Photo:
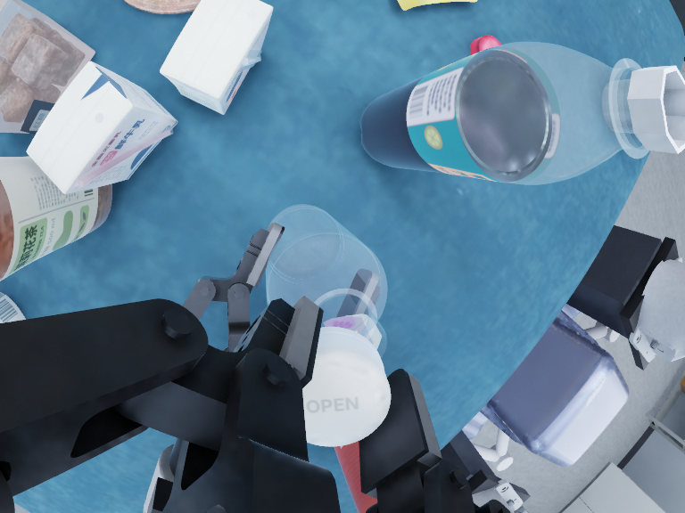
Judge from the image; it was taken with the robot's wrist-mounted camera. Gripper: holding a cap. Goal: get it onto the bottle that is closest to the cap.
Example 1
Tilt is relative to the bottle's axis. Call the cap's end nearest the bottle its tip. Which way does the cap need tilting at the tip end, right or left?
Left
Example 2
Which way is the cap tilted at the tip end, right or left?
Right
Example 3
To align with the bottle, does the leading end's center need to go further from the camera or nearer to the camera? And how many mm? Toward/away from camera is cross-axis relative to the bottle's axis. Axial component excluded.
Further, 4.8 mm
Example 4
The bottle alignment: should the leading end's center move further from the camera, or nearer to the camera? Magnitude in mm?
Further, 4.8 mm
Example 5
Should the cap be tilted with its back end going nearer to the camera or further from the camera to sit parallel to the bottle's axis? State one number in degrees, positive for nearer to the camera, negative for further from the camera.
-9
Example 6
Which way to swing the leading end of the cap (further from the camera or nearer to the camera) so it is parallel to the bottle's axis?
Nearer
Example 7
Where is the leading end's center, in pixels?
[330, 374]
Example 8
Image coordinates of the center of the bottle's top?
[342, 324]
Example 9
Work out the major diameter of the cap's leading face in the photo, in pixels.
106 px
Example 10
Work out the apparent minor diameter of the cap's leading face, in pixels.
90 px
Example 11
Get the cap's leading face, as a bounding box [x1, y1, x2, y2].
[277, 326, 382, 417]
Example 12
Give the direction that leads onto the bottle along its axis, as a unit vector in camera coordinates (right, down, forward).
[-0.22, -0.27, 0.94]
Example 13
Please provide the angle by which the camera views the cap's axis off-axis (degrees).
29°
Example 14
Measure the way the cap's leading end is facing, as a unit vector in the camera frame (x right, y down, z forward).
[-0.07, -0.17, 0.98]
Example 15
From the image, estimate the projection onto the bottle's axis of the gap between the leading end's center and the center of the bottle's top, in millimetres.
35.4 mm
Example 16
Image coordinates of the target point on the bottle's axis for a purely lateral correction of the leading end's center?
[367, 372]
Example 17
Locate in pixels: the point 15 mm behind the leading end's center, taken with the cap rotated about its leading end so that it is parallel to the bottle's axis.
[340, 404]
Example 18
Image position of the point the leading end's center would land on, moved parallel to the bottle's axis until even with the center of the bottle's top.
[313, 324]
